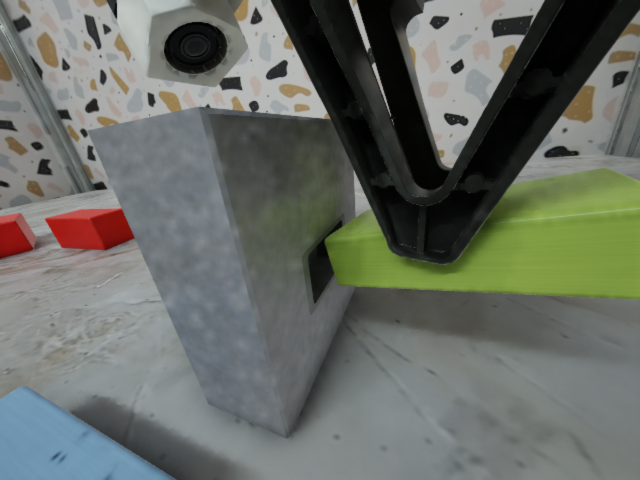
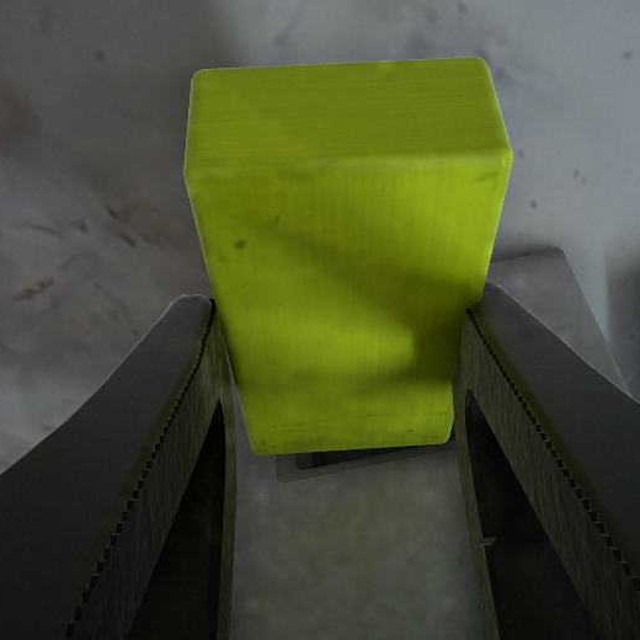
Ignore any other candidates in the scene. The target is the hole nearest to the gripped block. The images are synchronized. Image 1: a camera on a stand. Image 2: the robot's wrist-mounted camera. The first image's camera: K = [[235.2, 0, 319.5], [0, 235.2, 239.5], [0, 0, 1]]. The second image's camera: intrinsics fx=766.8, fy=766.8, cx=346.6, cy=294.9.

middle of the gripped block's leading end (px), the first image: [352, 243]
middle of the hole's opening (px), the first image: [329, 256]
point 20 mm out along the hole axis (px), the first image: [393, 262]
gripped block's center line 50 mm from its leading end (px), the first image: [572, 225]
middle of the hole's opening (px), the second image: [385, 413]
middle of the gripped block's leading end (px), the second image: [347, 406]
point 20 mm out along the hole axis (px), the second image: [358, 324]
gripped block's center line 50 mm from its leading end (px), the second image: [345, 171]
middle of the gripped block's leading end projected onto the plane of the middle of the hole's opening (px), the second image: [356, 433]
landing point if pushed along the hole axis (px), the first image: [334, 242]

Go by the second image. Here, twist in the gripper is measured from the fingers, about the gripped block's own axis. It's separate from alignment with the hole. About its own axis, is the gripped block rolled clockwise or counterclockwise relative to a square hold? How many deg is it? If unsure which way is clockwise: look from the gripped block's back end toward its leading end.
counterclockwise, 1.1°

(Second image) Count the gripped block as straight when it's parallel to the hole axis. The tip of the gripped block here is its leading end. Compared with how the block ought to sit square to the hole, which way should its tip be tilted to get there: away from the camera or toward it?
Toward it

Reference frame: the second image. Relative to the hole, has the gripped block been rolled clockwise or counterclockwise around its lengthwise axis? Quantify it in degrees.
clockwise, 1.6°

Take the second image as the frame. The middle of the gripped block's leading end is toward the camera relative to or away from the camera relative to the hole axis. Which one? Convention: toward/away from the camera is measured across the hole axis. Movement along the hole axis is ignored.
toward

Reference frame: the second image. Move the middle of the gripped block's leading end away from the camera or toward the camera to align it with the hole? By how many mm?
away, 2 mm

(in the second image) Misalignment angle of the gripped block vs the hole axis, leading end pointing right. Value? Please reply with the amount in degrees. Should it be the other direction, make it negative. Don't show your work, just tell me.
-9.2

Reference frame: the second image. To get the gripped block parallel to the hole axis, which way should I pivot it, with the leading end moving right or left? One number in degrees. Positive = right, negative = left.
9.2

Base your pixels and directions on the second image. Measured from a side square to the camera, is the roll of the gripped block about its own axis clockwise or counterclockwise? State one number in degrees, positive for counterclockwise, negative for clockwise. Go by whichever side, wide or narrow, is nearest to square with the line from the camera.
3.3

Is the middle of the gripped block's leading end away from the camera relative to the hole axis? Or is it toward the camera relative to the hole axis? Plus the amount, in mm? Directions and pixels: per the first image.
away, 3 mm

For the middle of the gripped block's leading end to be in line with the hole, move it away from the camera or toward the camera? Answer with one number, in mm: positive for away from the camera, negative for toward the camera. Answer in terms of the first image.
-3

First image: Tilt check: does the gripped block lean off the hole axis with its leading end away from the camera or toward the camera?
away

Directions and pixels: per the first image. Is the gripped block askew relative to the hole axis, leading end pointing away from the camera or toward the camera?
away
